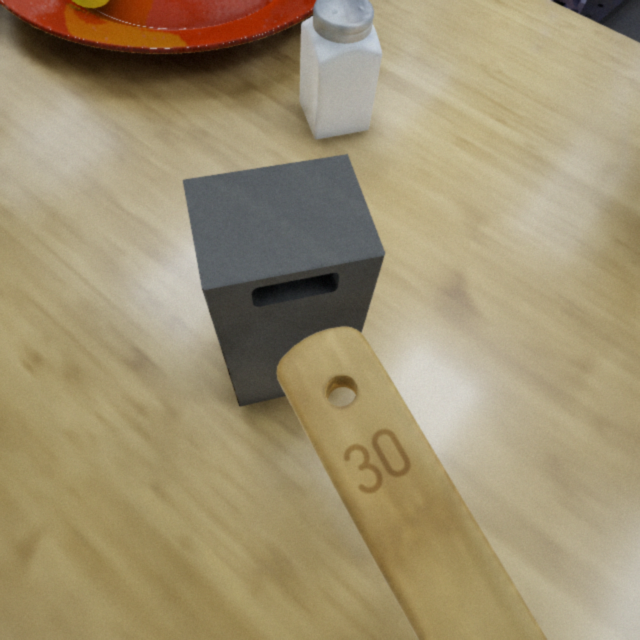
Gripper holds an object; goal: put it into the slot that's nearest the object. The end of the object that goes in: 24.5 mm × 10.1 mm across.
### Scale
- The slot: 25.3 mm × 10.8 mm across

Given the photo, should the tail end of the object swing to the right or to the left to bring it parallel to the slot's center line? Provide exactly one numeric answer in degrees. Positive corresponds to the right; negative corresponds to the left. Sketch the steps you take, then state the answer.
Leading end at (310, 340)
50 mm back along its center line: (413, 523)
If it were straight, that would be at (366, 543)
The difference has a component of 50.8 px to the right
At about 4.54 px/mm, that's 50.8 / 4.54 = 11.2 mm
Its tail end leans asin(11.2 / 50) = 13° that way, so its leading end points to the left
Final answer: -13
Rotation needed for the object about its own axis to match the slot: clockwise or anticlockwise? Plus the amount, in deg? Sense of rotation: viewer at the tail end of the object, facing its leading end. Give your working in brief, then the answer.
Across its leading end, its midline runs from (283, 354) to (336, 327)
Matched to the slot, that would run from (283, 352) to (336, 328)
So it's rolled about 8° anticlockwise
Final answer: Clockwise, 8°
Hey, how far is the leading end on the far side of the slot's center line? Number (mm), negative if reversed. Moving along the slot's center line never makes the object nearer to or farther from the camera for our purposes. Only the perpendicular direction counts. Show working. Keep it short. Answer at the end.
Leading end at (310, 340), slot at (296, 290)
Gap along the axis ≈ 18.0 mm
Pushed straight in, it lands at (294, 283)
Its miss has a component of 7.1 px nearer to the camera
Scale that way ≈ 1.77 px/mm
Offset = 7.1 / 1.77 = 4.0 mm
Final answer: -4.0
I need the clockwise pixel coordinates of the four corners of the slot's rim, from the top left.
(250, 288), (340, 271), (336, 291), (253, 307)
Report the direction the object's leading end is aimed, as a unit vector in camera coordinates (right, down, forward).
[-0.46, -0.79, 0.40]
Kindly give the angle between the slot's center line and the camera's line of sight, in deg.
61°
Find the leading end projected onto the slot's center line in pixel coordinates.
(311, 346)
